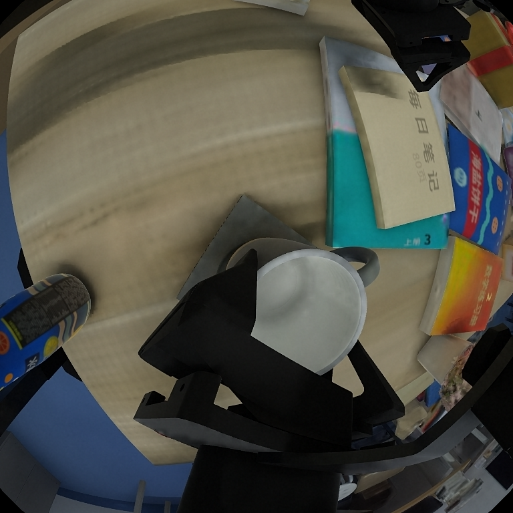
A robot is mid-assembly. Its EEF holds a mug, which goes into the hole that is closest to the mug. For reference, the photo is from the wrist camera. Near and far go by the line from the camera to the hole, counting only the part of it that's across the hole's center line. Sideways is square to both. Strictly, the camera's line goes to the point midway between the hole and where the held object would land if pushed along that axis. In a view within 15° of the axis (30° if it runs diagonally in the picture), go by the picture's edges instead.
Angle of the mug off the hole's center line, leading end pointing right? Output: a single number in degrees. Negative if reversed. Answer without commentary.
-1.4
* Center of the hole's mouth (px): [256, 281]
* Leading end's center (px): [264, 277]
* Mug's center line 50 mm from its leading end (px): [277, 294]
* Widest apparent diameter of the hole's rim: 82 px
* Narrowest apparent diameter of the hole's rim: 77 px
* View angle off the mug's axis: 18.4 degrees
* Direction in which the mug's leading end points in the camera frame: [-0.16, -0.16, 0.97]
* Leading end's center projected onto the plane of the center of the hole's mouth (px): [263, 275]
